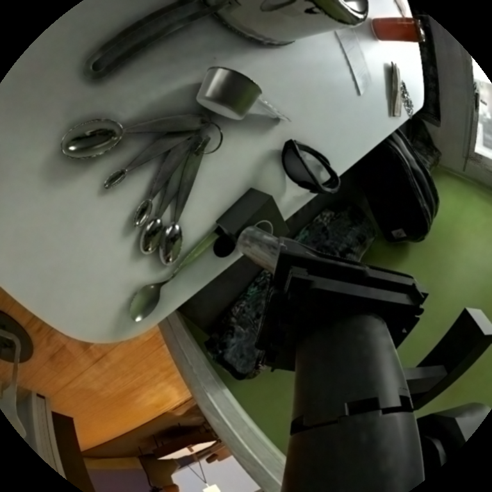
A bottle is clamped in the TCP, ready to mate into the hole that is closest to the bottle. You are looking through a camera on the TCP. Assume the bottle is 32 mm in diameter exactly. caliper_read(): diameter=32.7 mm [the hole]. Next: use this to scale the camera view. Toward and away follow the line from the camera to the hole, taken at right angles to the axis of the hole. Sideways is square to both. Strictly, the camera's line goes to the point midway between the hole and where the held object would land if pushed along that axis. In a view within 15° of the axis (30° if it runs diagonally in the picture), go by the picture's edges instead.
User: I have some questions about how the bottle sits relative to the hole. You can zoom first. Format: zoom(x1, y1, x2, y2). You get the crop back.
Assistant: zoom(190, 180, 290, 280)
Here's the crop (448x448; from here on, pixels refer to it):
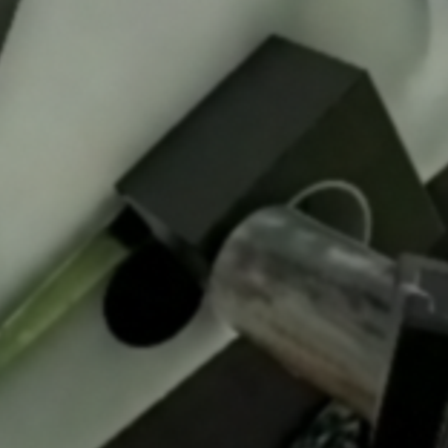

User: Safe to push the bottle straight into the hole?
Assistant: No. Swing the bottle's rear end 3 deg toward the bottom of the picture and 5 deg nearer to the camera, pivoting on its leading end. Move the bottle 12 mm toward the top of the picture and 15 mm further from the camera. Then push it straight in.
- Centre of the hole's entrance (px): (317, 247)
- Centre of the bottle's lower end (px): (261, 268)
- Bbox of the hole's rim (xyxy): [265, 186, 366, 305]
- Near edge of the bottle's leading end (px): (223, 244)
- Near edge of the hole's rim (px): (280, 220)
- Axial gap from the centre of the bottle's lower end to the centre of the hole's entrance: 3 mm
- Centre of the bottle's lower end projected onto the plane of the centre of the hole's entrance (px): (255, 263)
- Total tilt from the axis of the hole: 6 deg
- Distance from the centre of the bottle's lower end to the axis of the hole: 19 mm
